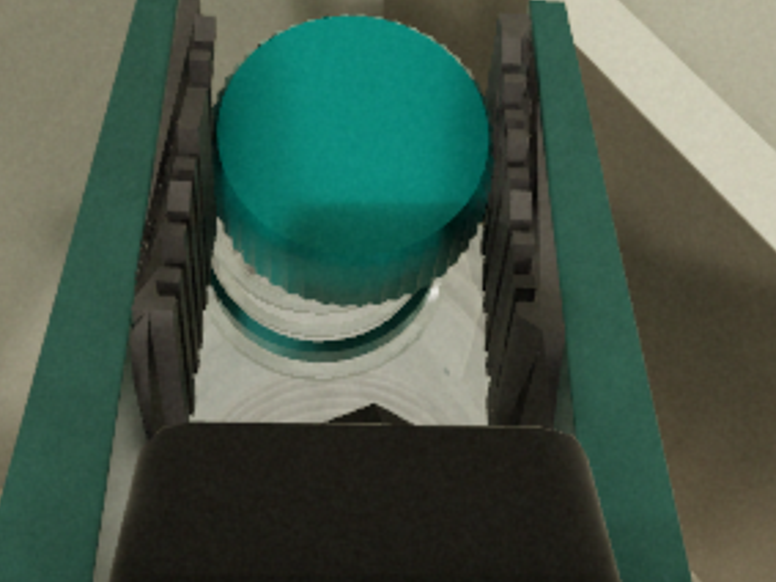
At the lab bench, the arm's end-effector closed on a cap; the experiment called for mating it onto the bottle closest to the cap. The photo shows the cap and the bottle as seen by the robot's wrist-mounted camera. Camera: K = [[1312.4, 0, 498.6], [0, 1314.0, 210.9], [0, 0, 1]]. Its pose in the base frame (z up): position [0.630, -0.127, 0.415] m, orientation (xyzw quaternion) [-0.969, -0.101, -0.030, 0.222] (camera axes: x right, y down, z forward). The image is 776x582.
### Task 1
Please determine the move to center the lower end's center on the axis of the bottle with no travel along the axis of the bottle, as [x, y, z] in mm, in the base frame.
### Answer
[-3.5, -0.9, 0.0]

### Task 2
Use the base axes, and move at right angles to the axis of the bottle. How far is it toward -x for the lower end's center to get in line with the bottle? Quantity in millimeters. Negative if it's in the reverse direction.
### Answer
+3.5

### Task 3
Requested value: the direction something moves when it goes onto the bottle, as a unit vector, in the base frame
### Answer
[0.00, 0.00, -1.00]

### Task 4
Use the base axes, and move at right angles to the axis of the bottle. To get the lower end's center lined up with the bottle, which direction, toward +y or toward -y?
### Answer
-y

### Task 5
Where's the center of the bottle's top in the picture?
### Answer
[321, 202]

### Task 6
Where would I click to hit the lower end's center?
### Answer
[351, 178]

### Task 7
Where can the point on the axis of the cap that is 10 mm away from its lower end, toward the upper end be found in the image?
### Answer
[354, 138]

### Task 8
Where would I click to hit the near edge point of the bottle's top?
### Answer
[322, 312]

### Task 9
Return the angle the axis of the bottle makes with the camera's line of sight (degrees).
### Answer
25

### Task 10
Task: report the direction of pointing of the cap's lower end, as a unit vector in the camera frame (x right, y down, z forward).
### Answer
[-0.13, 0.41, 0.90]

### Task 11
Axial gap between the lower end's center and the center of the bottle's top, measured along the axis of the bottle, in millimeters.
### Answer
6.4 mm

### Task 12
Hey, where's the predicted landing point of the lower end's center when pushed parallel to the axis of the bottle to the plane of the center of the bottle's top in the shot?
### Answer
[351, 202]

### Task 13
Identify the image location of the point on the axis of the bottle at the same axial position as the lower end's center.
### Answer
[320, 179]
